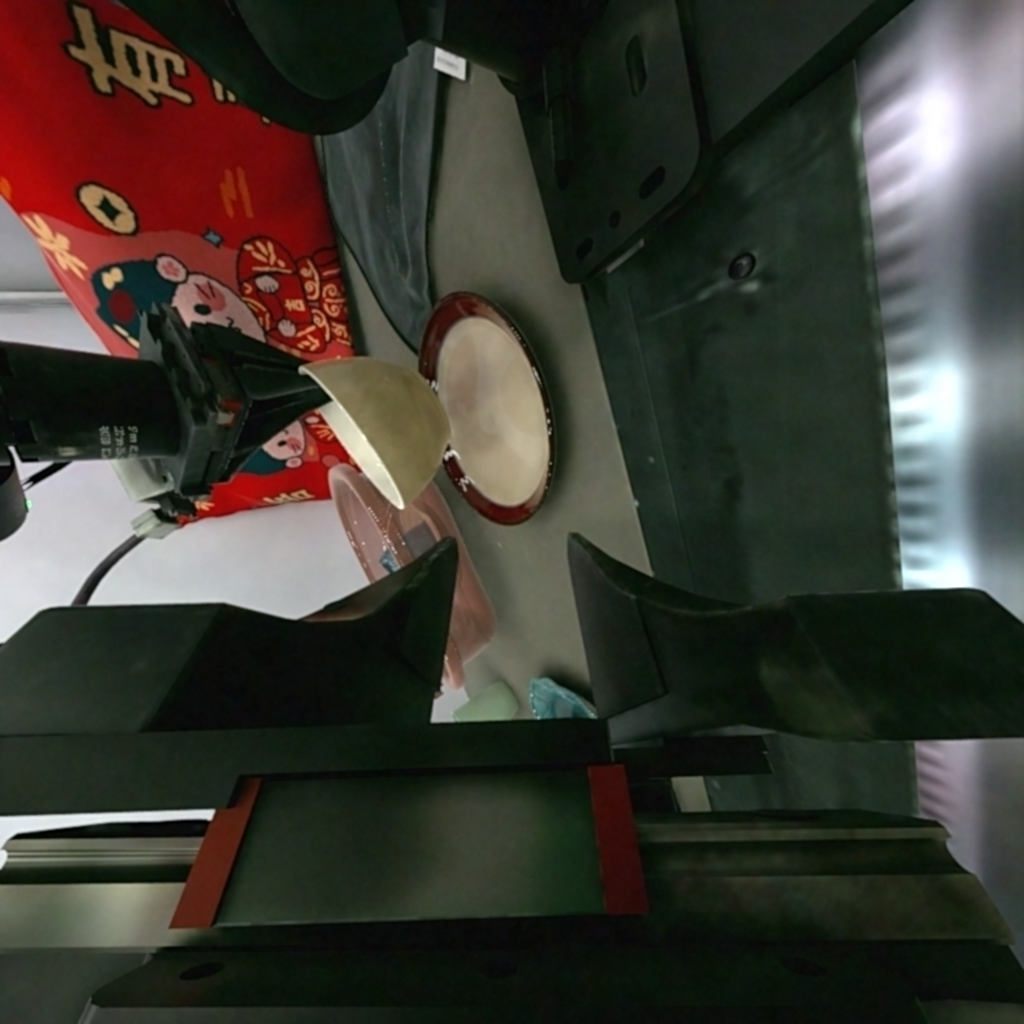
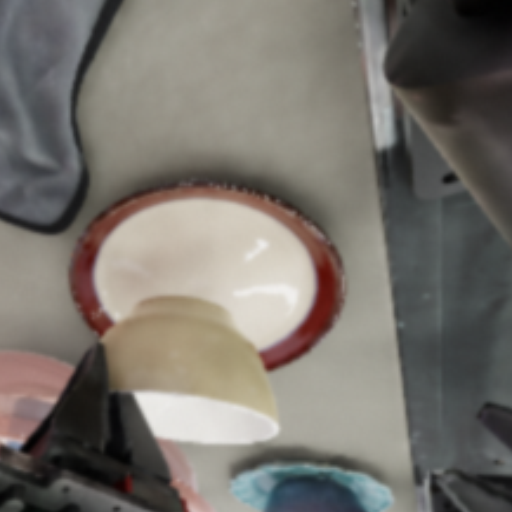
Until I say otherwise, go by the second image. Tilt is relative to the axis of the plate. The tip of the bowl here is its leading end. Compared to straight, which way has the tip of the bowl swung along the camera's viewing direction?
Toward the camera
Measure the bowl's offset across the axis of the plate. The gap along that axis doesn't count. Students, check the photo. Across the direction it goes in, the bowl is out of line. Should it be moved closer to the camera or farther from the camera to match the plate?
Farther
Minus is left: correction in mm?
10.1 mm
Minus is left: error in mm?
-10.1 mm
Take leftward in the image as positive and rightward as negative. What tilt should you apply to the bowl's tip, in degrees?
-2°
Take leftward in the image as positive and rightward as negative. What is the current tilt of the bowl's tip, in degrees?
2°
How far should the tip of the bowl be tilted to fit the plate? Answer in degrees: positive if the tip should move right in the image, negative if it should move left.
+2°
